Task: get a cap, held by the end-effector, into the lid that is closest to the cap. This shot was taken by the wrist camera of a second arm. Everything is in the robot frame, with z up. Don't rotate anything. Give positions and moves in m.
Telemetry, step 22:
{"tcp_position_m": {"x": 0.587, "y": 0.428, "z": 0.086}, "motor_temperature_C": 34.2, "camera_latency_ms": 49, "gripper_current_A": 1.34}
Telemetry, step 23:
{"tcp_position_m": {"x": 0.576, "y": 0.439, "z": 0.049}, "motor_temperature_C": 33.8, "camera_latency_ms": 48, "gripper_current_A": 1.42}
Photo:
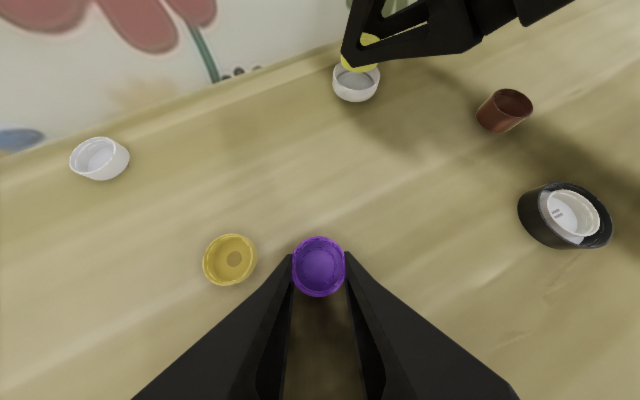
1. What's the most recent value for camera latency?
48 ms
